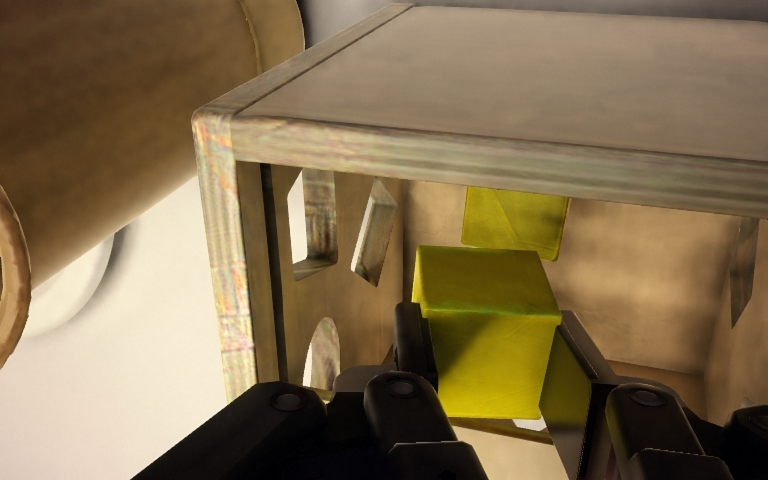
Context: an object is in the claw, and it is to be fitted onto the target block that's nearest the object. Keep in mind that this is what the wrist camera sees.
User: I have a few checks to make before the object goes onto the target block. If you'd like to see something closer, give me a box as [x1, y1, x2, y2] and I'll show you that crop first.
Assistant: [340, 90, 660, 410]
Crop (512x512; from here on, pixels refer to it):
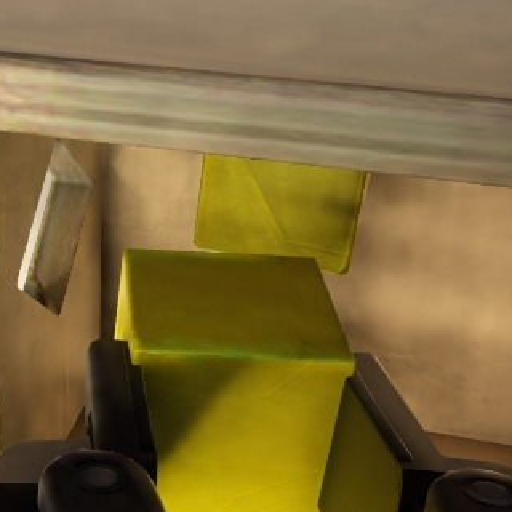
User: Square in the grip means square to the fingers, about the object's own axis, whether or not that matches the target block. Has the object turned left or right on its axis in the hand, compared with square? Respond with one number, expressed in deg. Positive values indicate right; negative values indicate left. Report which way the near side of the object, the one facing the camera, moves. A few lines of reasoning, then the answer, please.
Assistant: Across its leading end, its midline runs from x=115, y=327 to x=301, y=335
Square in the fingers, that would run from x=115, y=326 to x=301, y=336
So it's rolled about 1° left
Answer: -1
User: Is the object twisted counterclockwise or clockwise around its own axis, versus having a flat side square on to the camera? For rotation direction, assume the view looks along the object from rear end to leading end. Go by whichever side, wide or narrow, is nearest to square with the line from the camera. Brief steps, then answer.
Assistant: Across its leading end, its midline runs from x=115, y=327 to x=301, y=335
Square to the camera, that would run from x=116, y=349 to x=302, y=313
So it's rolled about 16° clockwise
Answer: Clockwise
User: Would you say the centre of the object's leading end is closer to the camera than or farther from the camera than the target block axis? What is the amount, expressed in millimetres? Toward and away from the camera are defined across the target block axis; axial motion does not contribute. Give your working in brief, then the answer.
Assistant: Leading end at x=208, y=331, target block at x=278, y=193
Gap along the axis ≈ 39.4 mm
Pushed straight on, it lands at x=252, y=226
Its miss has a component of 39.4 px farther from the camera
Scale that way ≈ 4.95 px/mm
Offset = 39.4 / 4.95 = 8.0 mm
Answer: Farther, 8.0 mm
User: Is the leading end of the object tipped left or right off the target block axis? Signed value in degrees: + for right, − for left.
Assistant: -18
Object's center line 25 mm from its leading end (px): x=229, y=431
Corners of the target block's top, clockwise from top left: x=207, y=105, x=374, y=132, x=347, y=279, x=191, y=249
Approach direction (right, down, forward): [0.30, -0.43, 0.85]
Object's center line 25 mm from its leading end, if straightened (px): x=171, y=420
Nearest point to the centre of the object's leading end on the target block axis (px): x=238, y=295
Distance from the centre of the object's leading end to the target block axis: 8.2 mm
